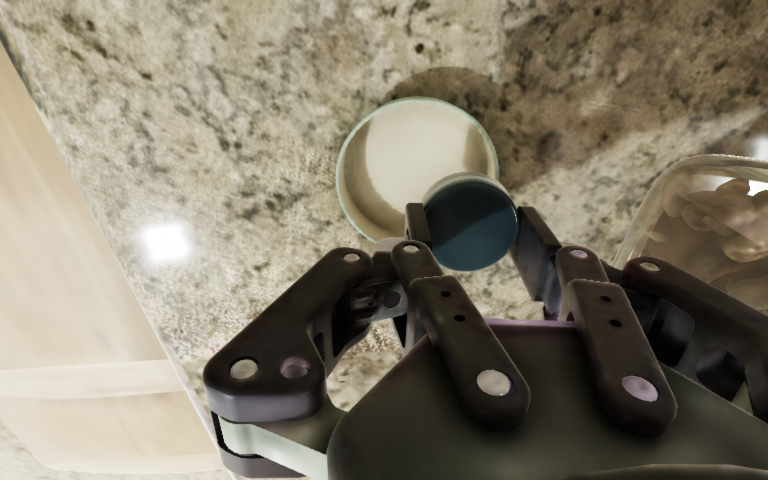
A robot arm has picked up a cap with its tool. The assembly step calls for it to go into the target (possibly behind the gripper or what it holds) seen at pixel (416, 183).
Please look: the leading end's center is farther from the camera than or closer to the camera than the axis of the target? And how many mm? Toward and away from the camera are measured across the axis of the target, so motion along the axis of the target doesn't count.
14.0 mm farther

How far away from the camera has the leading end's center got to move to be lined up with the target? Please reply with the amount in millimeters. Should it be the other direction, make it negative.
-14.0

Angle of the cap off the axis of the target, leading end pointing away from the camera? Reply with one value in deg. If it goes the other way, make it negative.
1

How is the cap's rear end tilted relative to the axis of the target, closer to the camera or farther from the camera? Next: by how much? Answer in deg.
1 deg closer
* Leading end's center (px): x=464, y=216
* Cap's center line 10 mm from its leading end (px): x=467, y=226
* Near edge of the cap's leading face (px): x=455, y=172
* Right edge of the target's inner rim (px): x=494, y=163
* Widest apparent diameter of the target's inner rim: 157 px
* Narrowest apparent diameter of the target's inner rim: 147 px
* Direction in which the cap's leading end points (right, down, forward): [0.05, -0.47, 0.88]
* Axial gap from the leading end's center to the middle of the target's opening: 15.2 mm
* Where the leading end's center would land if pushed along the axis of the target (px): x=459, y=202
